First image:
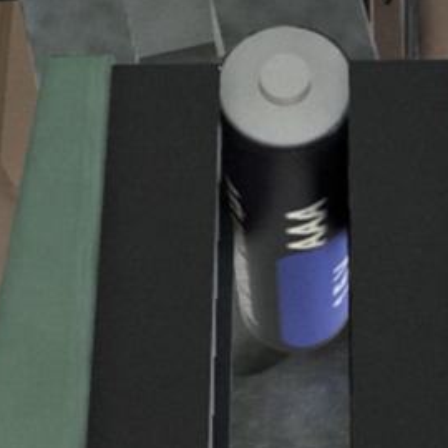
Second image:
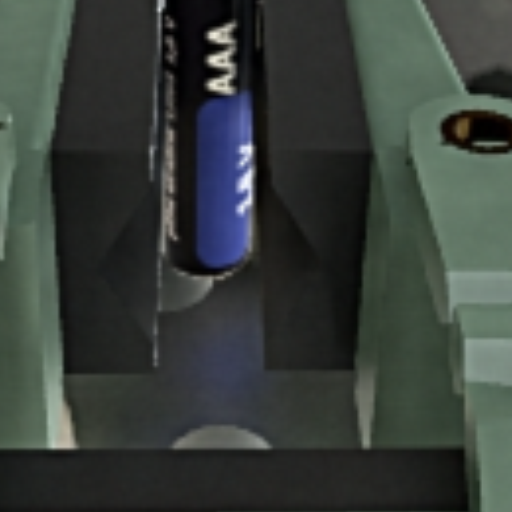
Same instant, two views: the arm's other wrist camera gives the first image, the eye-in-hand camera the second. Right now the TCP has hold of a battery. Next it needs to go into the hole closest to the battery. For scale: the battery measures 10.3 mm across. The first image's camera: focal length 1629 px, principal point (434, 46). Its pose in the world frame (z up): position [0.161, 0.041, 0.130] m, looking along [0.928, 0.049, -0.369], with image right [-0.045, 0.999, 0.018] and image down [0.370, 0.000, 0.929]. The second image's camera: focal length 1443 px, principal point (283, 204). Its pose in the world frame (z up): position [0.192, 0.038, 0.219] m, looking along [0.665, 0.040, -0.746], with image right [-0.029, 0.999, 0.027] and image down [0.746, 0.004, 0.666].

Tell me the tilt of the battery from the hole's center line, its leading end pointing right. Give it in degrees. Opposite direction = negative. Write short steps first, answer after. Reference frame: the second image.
Leading end at (206, 257)
30 mm back along its center line: (209, 30)
If it were straight, that would be at (214, 50)
The difference has a component of 5.3 px left
At about 9.46 px/mm, that's 5.3 / 9.46 = 0.6 mm
Its tail end leans asin(0.6 / 30) = 1° that way, so its leading end points right
=> 1
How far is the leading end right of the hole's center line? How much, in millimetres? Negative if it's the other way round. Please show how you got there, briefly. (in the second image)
Leading end at (206, 257), hole at (161, 274)
Gap along the axis ≈ 3.0 mm
Pushed straight in, it lands at (205, 275)
Its miss has a component of 44.2 px right
Scale that way ≈ 8.36 px/mm
Offset = 44.2 / 8.36 = 5.3 mm
=> 5.3
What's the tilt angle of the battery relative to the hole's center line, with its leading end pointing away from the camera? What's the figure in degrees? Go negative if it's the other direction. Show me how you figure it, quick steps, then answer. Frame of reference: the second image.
If it were straight, the battery would be seen about 46° from end-on
It's seen about 54° from end-on
Its tail end leans 54 - 46 = 8° away from the camera, so its leading end points toward the camera
=> -8
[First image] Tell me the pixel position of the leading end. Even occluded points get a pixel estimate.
(296, 303)
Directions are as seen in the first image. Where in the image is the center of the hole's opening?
(240, 311)
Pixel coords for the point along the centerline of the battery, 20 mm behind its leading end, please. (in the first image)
(291, 216)
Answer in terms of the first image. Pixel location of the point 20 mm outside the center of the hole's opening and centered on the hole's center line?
(232, 258)
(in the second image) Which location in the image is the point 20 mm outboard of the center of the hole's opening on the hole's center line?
(162, 145)
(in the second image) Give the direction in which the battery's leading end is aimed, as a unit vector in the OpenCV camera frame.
[-0.04, 0.83, 0.56]
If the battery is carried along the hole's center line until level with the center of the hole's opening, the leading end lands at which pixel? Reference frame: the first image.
(295, 310)
